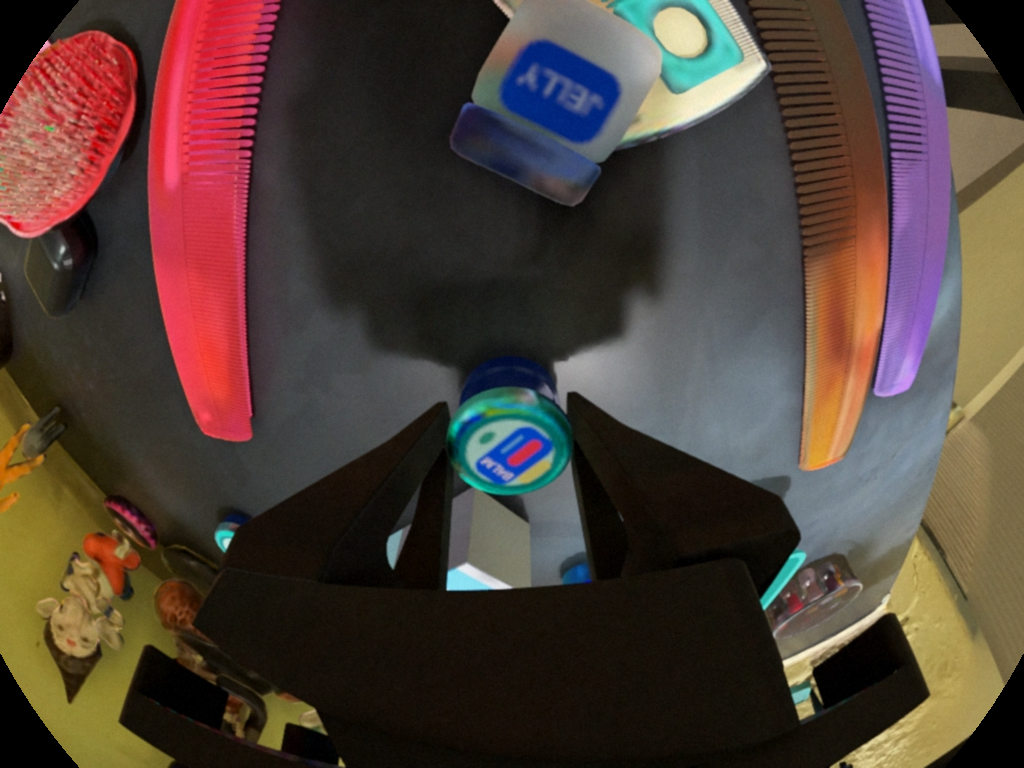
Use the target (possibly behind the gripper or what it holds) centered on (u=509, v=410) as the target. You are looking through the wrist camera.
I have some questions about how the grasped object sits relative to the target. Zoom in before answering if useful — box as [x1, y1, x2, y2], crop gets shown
[420, 320, 690, 590]
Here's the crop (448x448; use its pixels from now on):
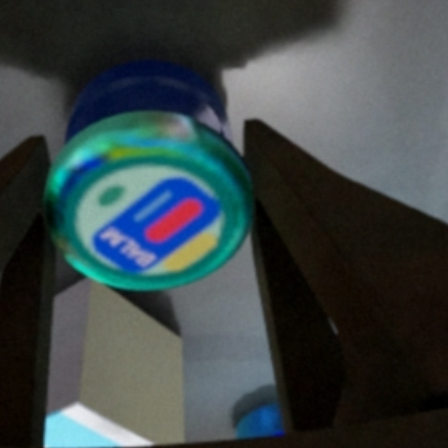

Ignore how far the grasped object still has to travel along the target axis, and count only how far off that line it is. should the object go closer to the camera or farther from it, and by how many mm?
farther from the camera, 4 mm

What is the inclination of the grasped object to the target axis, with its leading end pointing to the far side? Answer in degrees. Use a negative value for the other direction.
1

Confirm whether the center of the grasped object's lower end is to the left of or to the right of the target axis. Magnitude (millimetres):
0 mm

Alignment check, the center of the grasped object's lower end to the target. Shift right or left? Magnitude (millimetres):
0 mm

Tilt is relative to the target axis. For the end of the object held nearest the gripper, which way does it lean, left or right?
right

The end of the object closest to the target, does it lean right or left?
It leans left.

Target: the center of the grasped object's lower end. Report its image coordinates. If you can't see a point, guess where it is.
(149, 198)

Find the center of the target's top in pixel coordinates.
(148, 149)

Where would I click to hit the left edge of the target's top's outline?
(63, 147)

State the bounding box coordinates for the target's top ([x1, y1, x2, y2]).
[64, 76, 233, 213]

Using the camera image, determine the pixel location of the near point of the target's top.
(150, 75)

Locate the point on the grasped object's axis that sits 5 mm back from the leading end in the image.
(149, 217)

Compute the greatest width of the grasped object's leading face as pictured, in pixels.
205

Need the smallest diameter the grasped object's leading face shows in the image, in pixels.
158

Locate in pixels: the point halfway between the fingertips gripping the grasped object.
(146, 156)

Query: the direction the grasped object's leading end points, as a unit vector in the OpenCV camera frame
[-0.02, -0.53, 0.85]

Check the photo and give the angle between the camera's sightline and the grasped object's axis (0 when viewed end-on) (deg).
40

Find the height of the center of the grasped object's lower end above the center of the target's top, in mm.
20

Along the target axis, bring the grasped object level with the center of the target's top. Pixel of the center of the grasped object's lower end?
(150, 133)

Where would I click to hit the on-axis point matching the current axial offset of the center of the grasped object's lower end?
(146, 215)

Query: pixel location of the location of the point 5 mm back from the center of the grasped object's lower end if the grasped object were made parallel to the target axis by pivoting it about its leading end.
(148, 217)

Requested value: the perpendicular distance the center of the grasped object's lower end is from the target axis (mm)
4
